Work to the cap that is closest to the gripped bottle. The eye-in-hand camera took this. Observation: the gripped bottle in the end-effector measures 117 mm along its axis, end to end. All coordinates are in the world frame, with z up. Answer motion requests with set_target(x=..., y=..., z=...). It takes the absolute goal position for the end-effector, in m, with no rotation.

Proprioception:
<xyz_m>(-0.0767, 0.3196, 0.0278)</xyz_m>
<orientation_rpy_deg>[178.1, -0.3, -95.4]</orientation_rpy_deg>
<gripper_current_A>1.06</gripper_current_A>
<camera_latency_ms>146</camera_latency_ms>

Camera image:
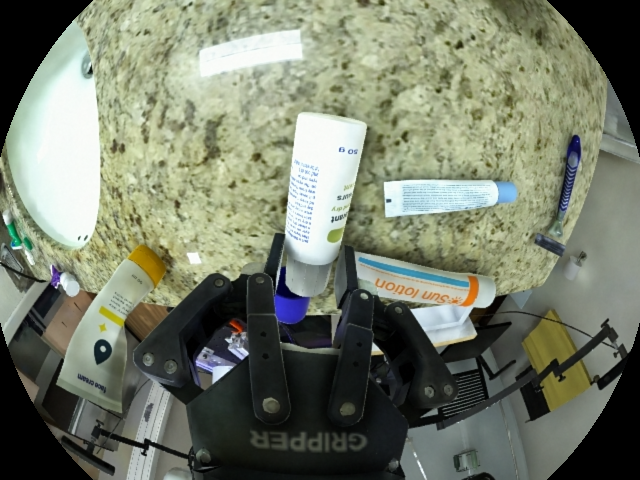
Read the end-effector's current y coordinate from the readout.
0.3196 m

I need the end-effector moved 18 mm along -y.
set_target(x=-0.0767, y=0.3016, z=0.0278)
